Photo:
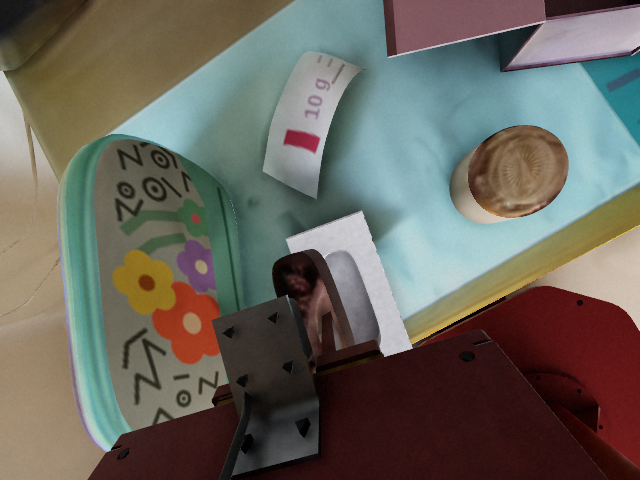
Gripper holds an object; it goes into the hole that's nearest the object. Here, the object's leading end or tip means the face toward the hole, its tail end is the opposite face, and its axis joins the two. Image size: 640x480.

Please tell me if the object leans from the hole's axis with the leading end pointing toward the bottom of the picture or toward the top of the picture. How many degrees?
up, 2°
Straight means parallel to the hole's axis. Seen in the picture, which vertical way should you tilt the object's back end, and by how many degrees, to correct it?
Up, 2°
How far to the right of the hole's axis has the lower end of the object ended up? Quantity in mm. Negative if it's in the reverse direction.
-18
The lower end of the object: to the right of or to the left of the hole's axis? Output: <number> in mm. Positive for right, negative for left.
-18
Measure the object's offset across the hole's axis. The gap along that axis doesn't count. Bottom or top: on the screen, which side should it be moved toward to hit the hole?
bottom
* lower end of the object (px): (321, 308)
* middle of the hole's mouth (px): (350, 301)
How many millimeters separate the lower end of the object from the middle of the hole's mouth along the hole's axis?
Unclear from nearly end-on: probably 23 to 49 mm. A side view would help.
